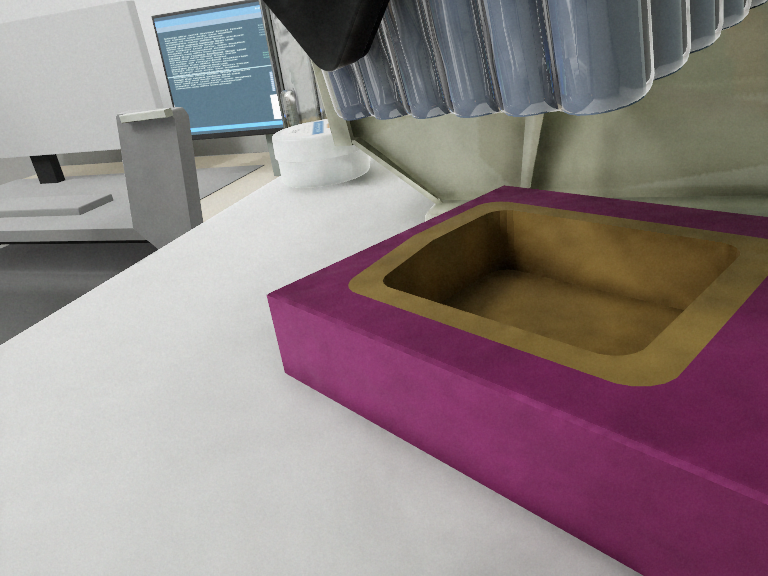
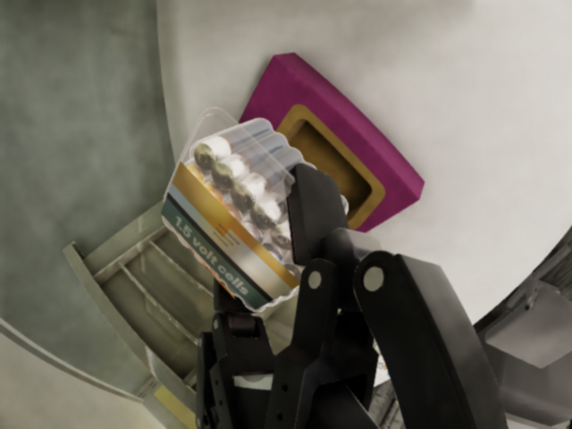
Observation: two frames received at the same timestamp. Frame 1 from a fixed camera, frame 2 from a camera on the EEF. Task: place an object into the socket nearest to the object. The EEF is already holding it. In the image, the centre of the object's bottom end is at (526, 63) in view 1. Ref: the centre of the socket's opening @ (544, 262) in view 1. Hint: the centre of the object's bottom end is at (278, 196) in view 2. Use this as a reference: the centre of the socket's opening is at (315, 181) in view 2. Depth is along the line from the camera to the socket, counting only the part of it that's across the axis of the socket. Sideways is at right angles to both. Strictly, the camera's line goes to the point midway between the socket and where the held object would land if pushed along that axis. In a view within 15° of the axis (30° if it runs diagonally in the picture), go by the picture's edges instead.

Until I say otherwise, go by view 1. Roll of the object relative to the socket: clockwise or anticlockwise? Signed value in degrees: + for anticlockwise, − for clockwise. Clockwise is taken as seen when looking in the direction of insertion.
-1
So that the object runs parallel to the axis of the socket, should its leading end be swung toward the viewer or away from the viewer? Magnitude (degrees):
7 degrees toward
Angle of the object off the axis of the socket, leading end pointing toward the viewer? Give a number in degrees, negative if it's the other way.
-7
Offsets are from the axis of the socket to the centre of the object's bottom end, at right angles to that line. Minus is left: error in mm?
-2.8 mm
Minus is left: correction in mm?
2.8 mm
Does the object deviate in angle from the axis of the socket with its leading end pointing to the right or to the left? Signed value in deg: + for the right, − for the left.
+8
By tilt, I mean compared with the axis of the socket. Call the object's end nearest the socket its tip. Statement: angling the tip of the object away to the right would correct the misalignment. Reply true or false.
false
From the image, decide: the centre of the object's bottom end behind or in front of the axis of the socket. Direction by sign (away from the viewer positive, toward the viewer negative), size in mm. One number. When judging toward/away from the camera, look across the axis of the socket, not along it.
-17.9
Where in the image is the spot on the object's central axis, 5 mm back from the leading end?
(522, 35)
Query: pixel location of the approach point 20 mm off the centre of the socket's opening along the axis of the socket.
(543, 182)
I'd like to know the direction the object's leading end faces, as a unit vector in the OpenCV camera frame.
[0.28, 0.83, 0.49]
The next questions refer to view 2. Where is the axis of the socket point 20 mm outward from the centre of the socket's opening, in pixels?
(300, 196)
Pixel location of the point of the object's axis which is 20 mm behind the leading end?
(257, 215)
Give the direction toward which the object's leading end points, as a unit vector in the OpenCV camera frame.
[0.43, -0.48, 0.76]
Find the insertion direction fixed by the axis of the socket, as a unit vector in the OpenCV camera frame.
[0.55, -0.54, 0.63]
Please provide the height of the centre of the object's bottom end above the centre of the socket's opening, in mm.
47.4
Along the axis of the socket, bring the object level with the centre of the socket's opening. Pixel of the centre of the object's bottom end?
(321, 159)
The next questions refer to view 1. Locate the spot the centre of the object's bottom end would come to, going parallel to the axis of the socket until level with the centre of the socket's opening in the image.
(532, 295)
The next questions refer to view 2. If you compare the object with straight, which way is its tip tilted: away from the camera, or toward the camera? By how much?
Away from the camera, 11 degrees
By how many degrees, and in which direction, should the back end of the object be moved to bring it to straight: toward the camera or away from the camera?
11°, away from the camera
